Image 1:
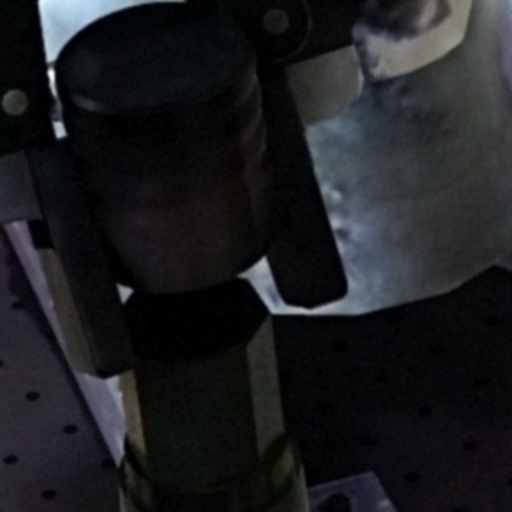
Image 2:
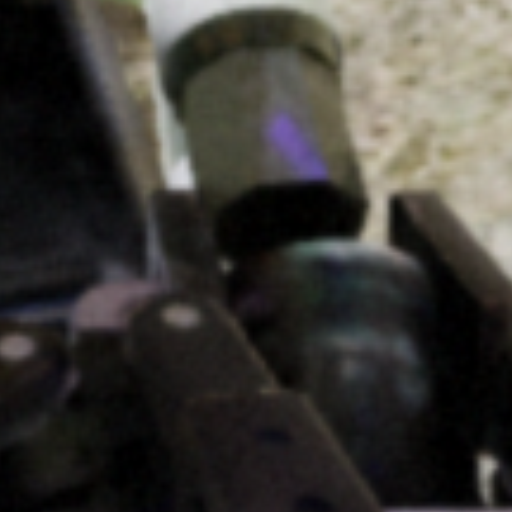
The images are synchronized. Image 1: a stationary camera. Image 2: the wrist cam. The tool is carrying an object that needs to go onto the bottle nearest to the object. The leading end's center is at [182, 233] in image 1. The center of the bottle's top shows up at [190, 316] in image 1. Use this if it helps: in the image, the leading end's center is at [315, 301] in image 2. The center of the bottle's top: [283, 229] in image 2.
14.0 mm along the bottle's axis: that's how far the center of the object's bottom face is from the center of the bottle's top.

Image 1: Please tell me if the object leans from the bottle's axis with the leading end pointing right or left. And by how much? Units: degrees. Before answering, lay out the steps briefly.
Leading end at [182, 233]
30 mm back along its center line: [155, 76]
If it were straight, that would be at [162, 74]
The difference has a component of 6.5 px left
At about 6.54 px/mm, that's 6.5 / 6.54 = 1.0 mm
Its rear end leans asin(1.0 / 30) = 2° that way, so its leading end points right
Final answer: 2° right
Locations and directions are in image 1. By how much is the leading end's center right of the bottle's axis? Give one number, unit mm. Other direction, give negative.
0.5
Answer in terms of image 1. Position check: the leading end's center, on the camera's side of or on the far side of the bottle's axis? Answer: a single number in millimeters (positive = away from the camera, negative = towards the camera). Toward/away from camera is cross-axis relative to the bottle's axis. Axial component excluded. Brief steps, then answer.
Image 1: leading end at [182, 233], bottle at [190, 316]
Image 2: leading end at [315, 301], bottle at [283, 229]
Let g be the gap along the axis, d the offset away from image 1's camera, and s the offset to the right in image 1
s ≈ 0.5 mm
In image 1 it looks 13.3 mm out along the axis: 0.8 g + 0.6 d = 13.3
In image 2 it looks 10.3 mm out along the axis: 0.85 g - 0.47 d + 0.26 s = 10.3
Solving: g = 13.9 mm, d = 3.6 mm
Final answer: 3.6
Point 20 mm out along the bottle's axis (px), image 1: [176, 215]
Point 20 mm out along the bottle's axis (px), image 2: [309, 353]
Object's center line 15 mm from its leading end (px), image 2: [334, 404]
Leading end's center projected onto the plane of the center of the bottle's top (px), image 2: [296, 216]
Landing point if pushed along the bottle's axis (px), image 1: [191, 303]
